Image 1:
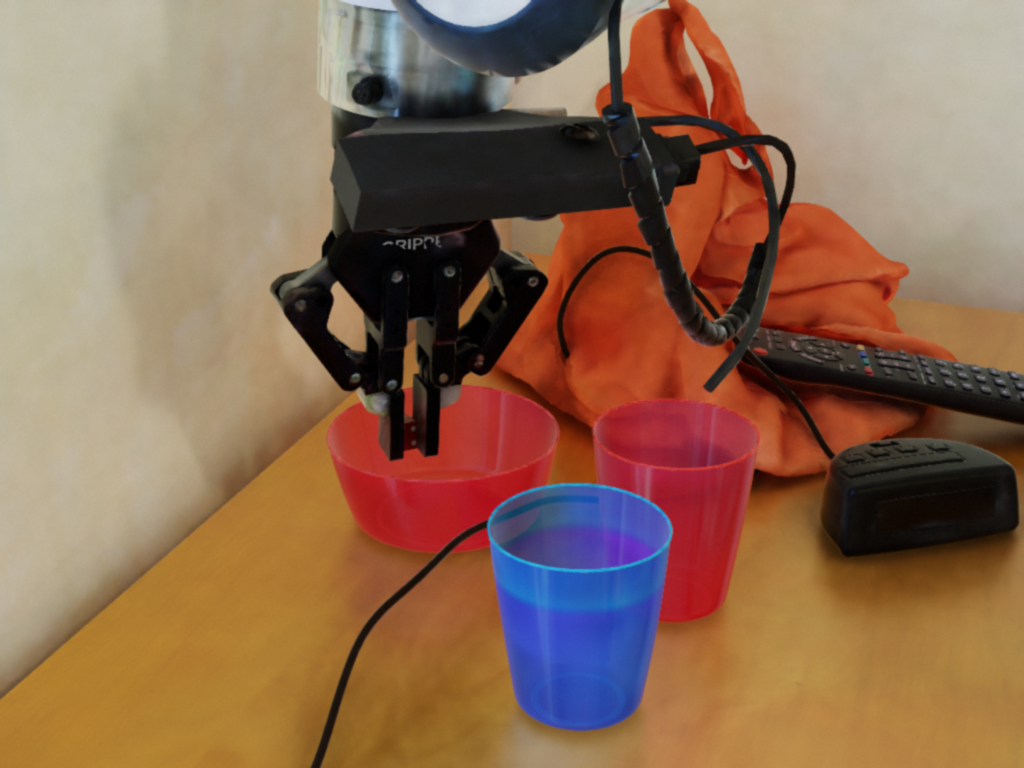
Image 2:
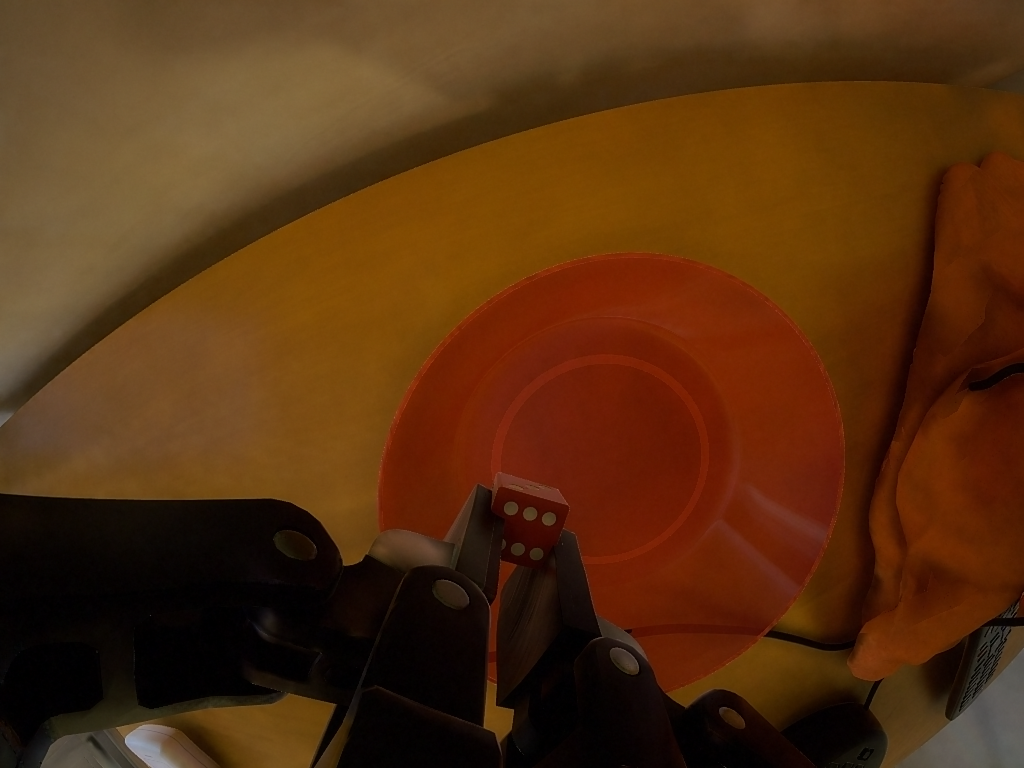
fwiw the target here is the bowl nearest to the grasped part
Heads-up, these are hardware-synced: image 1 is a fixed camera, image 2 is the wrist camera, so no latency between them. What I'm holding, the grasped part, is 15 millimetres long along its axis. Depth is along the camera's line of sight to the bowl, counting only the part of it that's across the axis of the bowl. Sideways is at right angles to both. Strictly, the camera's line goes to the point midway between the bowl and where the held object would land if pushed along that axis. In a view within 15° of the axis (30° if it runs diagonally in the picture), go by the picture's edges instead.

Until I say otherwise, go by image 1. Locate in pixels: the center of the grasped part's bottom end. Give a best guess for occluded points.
(401, 446)
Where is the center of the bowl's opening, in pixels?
(442, 432)
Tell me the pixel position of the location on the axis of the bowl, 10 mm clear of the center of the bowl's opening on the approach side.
(442, 414)
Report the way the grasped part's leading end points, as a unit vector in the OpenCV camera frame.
[0.02, 0.95, 0.31]
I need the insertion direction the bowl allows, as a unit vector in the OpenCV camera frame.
[0.00, 0.92, 0.39]
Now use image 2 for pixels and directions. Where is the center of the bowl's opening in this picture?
(639, 516)
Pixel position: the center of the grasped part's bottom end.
(518, 510)
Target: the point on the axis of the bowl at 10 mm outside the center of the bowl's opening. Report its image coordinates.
(651, 533)
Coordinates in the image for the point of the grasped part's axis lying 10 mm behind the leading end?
(522, 524)
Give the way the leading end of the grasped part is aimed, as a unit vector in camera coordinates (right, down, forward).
[-0.06, -0.02, 1.00]
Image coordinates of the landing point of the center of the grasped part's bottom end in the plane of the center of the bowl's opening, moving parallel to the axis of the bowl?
(518, 508)
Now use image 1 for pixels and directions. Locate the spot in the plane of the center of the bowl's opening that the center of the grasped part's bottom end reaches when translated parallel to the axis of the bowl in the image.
(401, 448)
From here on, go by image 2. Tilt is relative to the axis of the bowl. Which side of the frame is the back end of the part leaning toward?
Right
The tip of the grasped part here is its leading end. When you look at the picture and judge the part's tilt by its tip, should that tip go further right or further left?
The tip should go further right.
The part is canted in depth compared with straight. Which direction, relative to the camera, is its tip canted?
Away from the camera
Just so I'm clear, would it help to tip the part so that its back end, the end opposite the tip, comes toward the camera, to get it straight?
No
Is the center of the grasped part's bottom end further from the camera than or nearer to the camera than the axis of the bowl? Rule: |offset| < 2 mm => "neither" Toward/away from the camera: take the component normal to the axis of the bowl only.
nearer
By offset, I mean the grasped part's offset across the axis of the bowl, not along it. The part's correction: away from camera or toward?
Away from the camera.
